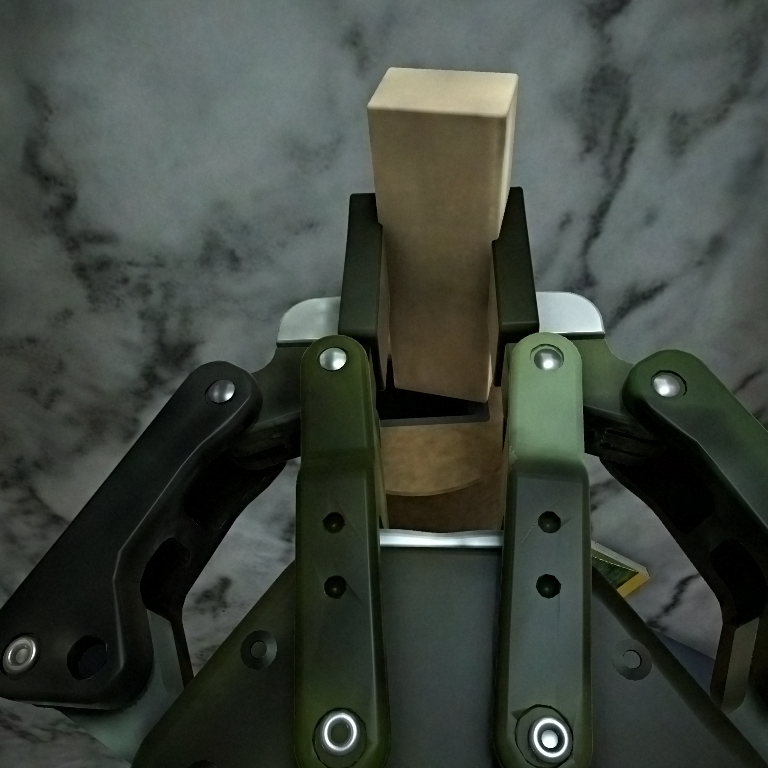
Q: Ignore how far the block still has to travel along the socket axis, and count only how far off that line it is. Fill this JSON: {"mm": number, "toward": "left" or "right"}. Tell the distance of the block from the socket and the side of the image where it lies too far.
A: {"mm": 8.0, "toward": "right"}

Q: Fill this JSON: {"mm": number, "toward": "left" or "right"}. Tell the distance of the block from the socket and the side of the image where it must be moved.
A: {"mm": 8.0, "toward": "left"}

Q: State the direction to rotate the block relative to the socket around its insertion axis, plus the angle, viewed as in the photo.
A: counterclockwise, 16°

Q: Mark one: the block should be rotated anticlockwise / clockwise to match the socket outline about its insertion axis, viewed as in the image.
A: anticlockwise

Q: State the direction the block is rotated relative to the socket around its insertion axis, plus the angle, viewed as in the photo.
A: clockwise, 16°

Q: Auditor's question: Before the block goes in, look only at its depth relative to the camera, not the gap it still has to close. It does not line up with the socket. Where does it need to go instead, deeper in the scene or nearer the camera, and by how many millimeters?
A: Nearer the camera, 1.3 mm

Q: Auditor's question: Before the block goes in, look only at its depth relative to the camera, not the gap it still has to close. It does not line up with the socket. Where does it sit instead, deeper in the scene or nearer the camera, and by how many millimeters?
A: Deeper in the scene, 1.3 mm

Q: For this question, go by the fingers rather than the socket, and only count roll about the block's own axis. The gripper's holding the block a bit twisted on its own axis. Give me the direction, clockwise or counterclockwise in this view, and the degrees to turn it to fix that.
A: Counterclockwise, 13°

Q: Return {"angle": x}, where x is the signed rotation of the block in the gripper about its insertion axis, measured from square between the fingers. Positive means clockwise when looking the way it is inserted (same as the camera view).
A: {"angle": 13}

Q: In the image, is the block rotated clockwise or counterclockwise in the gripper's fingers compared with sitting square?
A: clockwise
